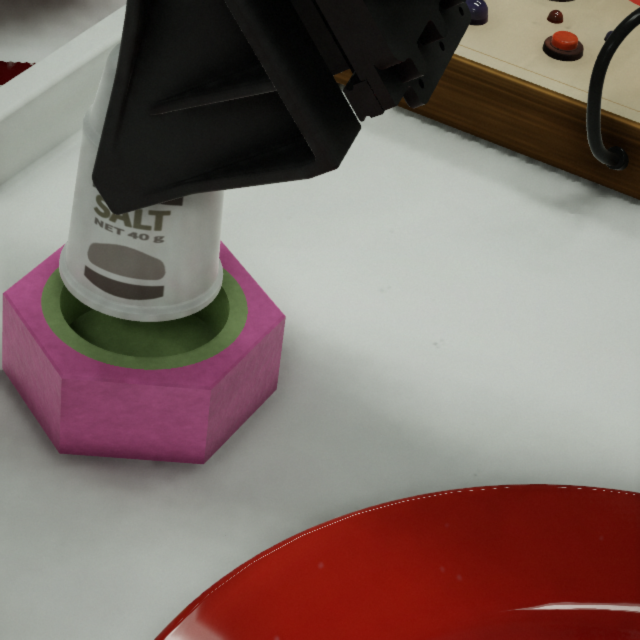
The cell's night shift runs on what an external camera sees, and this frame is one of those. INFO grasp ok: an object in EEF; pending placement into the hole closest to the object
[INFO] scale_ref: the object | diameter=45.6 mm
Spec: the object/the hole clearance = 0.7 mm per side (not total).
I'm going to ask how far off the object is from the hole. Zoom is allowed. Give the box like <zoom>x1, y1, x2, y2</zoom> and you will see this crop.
<zoom>0, 120, 290, 410</zoom>
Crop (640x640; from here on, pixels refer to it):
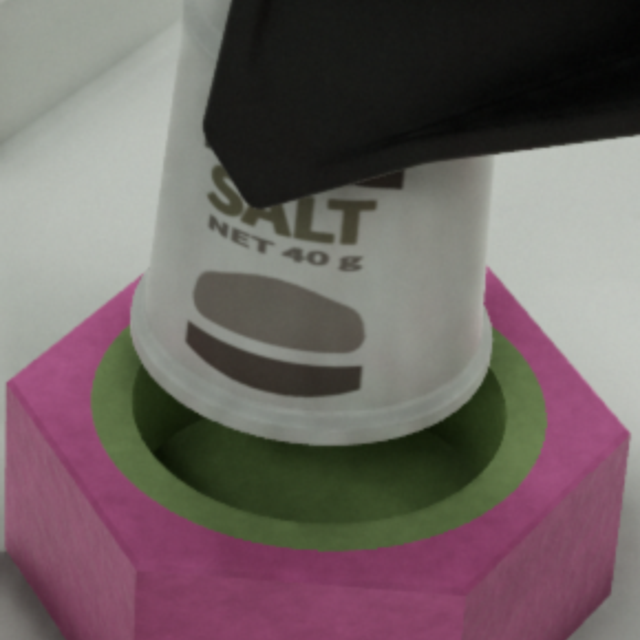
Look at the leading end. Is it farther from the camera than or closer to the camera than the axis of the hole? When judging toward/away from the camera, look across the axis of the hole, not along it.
farther
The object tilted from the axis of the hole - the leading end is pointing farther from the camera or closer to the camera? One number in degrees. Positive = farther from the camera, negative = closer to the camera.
-1.0
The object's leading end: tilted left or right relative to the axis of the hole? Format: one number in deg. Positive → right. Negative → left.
-2.0
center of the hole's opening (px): (320, 404)
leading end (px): (311, 337)
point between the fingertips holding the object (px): (287, 86)
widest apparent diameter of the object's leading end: 361 px
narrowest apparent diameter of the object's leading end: 211 px
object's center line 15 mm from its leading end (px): (321, 240)
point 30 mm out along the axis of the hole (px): (333, 209)
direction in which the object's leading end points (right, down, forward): [-0.14, 0.79, 0.60]
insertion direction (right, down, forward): [-0.11, 0.78, 0.62]
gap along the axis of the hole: 4 mm
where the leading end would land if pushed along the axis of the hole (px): (309, 362)
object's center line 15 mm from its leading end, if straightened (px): (317, 241)
